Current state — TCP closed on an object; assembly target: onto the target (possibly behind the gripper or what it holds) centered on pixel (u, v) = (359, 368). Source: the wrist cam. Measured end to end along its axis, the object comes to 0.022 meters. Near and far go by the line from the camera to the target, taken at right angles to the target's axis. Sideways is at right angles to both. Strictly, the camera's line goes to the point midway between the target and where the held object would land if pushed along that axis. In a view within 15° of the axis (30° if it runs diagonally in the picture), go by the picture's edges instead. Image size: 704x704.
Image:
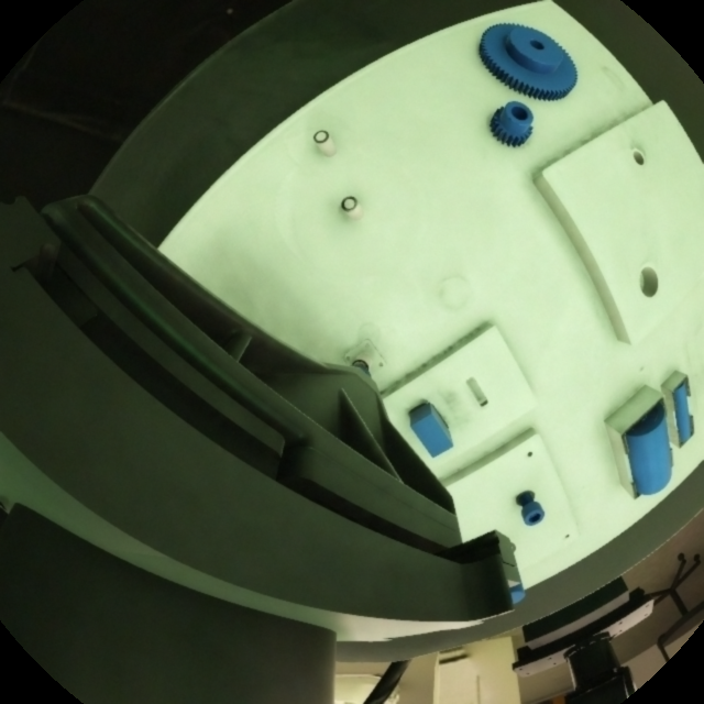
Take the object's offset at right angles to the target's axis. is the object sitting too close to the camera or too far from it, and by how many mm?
too far from the camera, 4.2 mm
